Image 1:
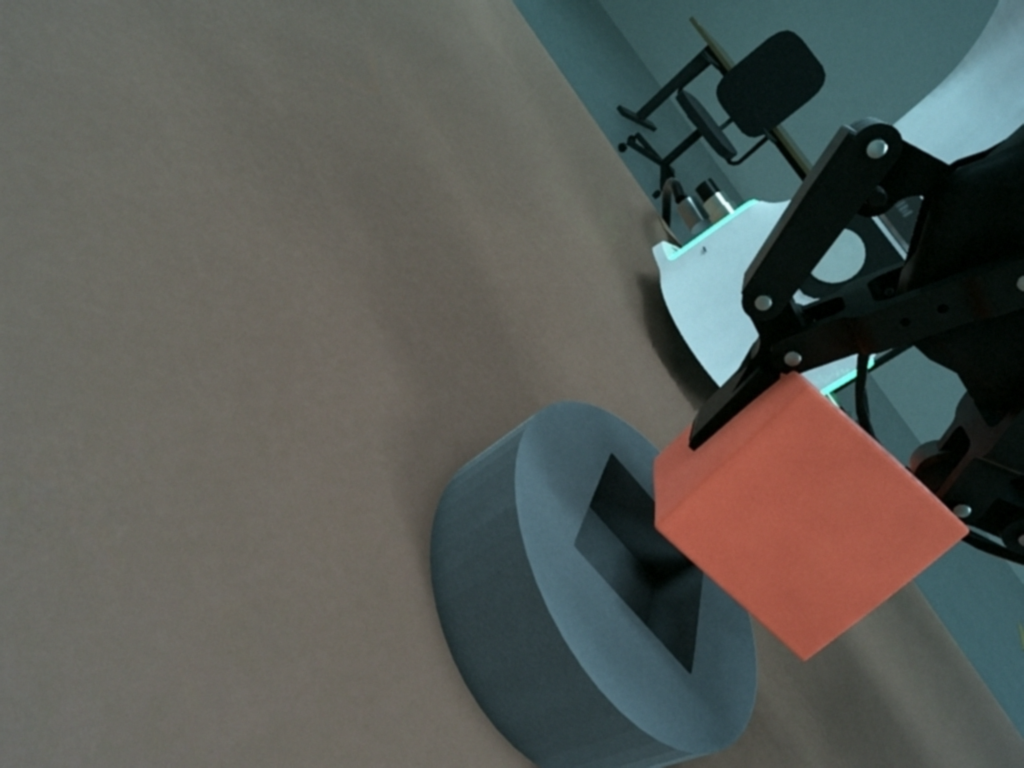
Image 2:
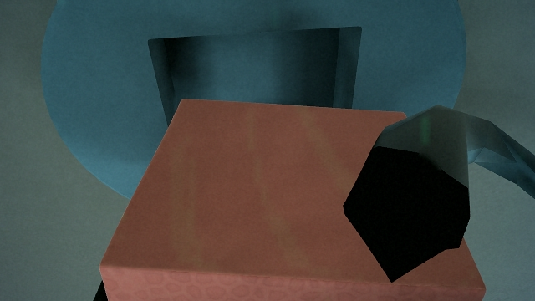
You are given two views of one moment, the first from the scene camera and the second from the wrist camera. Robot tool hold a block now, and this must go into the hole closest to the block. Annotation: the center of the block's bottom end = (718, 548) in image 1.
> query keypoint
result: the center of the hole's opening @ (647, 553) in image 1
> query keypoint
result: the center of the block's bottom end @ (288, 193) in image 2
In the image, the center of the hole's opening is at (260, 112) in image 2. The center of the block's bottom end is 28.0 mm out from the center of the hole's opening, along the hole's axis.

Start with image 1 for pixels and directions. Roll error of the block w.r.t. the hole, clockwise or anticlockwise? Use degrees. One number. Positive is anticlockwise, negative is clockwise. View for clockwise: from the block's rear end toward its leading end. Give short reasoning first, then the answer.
Across its leading end, its midline runs from (652, 489) to (785, 607)
Matched to the hole, that would run from (652, 490) to (784, 605)
So it's rolled about 3° clockwise
Final answer: -3
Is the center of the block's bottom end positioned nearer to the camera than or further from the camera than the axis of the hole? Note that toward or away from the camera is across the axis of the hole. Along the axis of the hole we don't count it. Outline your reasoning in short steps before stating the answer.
Image 1: leading end at (718, 548), hole at (647, 553)
Image 2: leading end at (288, 193), hole at (260, 112)
Let g be the gap along the axis, d the offset away from image 1's camera, and s the offset downward in image 1
s ≈ 9.0 mm
In image 1 it looks 22.4 mm out along the axis: 0.87 g + 0.49 d - 0.01 s = 22.4
In image 2 it looks 24.8 mm out along the axis: 0.68 g - 0.62 d + 0.4 s = 24.8
Solving: g = 27.9 mm, d = -3.6 mm
Final answer: Nearer
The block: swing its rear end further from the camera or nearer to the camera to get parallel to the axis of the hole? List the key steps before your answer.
If it were straight, the block would be seen about 66° from end-on
It's seen about 75° from end-on
Its rear end leans 75 - 66 = 9° further from the camera, so its leading end points nearer to the camera
Final answer: Nearer
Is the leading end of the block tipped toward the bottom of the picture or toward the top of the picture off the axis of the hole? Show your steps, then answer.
Leading end at (718, 548)
50 mm back along its center line: (833, 448)
If it were straight, that would be at (857, 483)
The difference has a component of 41.6 px toward the top of the picture
At about 3.41 px/mm, that's 41.6 / 3.41 = 12.2 mm
Its rear end leans asin(12.2 / 50) = 14° that way, so its leading end points toward the bottom of the picture
Final answer: Down
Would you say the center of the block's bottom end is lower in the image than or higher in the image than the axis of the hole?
Lower
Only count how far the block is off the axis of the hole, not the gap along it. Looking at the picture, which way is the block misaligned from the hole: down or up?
Down
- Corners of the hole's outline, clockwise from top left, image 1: (611, 451), (706, 560), (691, 675), (572, 545)
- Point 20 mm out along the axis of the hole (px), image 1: (691, 531)
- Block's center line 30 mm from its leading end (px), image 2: (286, 268)
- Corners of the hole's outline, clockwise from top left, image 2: (146, 39), (366, 24), (343, 166), (180, 179)
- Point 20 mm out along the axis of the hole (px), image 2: (265, 158)
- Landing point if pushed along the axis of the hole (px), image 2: (278, 128)
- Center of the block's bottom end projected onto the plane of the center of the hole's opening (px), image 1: (654, 578)
